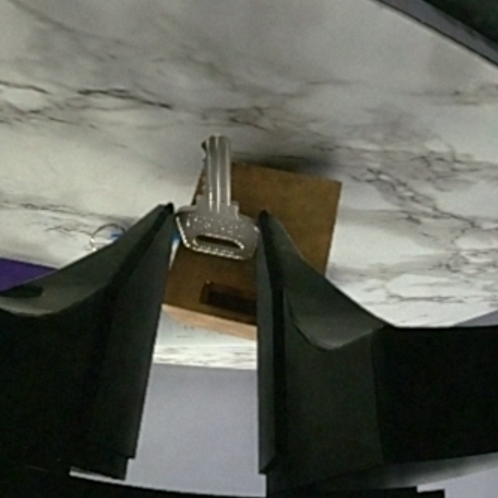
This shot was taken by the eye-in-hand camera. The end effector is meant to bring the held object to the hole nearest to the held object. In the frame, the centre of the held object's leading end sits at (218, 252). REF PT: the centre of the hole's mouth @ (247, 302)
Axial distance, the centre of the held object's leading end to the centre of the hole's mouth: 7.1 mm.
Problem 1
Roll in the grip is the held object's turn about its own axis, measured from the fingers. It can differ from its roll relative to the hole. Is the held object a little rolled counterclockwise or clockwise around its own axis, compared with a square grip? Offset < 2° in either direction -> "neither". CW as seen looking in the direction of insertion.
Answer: clockwise
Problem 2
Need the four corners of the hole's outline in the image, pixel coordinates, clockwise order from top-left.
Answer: (204, 280), (297, 300), (292, 324), (197, 303)
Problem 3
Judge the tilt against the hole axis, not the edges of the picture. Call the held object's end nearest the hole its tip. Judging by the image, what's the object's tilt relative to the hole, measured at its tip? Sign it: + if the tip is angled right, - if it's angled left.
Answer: -10°
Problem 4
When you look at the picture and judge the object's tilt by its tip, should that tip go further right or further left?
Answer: The tip should go further right.
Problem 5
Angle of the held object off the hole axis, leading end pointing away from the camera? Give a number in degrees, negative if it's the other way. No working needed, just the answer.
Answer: -11
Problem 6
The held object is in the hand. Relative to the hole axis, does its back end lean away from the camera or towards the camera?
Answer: away
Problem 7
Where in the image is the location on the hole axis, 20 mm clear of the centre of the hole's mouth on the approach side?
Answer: (242, 285)
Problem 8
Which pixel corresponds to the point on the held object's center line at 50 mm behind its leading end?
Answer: (215, 138)
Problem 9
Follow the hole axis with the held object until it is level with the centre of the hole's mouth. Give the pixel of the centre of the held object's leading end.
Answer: (220, 259)
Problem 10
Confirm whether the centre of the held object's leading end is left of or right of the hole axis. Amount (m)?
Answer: left, 0.0037 m
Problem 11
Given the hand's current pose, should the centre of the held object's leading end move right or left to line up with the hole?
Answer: right
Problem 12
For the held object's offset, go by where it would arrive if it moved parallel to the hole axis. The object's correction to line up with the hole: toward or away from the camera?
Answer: Toward
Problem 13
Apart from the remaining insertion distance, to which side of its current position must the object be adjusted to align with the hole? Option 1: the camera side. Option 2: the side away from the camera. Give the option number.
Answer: 1
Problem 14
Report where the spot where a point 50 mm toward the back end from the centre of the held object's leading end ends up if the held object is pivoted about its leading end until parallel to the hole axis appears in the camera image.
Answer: (191, 178)
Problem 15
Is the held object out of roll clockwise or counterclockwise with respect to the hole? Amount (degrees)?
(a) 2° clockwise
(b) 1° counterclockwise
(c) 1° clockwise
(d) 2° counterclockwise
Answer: d
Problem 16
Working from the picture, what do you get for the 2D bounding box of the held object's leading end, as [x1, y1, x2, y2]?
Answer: [186, 243, 251, 261]
